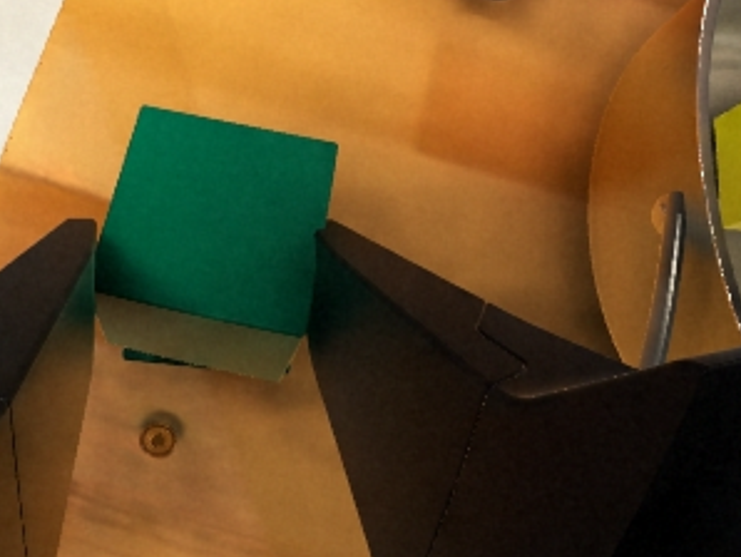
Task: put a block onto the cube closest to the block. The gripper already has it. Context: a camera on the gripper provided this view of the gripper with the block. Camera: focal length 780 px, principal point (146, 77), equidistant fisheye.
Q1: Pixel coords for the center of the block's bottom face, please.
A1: (212, 282)
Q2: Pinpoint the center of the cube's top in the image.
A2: (214, 285)
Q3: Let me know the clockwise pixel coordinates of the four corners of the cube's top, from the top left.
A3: (140, 195), (303, 210), (290, 375), (120, 359)
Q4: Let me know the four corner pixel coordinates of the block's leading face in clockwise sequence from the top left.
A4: (150, 189), (312, 223), (280, 383), (104, 343)
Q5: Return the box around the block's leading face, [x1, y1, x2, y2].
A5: [104, 189, 312, 383]
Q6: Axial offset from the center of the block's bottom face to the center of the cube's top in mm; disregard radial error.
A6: Unclear when looking along the axis: roughly 0 to 12 mm. A look from the side would help.
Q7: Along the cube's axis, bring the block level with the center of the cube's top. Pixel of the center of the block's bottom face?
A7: (211, 286)
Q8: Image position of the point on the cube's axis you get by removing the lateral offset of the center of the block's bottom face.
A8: (215, 282)
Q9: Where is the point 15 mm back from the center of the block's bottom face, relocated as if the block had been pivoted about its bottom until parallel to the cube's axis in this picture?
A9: (215, 272)
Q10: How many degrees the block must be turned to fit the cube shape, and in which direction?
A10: 7.6° counterclockwise
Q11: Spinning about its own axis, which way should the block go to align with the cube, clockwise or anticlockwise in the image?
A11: It should go anticlockwise.
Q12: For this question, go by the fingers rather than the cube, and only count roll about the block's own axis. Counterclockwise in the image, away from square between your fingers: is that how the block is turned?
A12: No
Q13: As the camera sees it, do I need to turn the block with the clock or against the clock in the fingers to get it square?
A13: against
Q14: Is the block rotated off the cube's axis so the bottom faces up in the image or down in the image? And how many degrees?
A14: 12.8 degrees down
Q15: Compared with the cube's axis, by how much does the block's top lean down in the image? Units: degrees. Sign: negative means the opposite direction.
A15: -12.8
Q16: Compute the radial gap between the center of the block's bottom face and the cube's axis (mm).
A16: 0.5
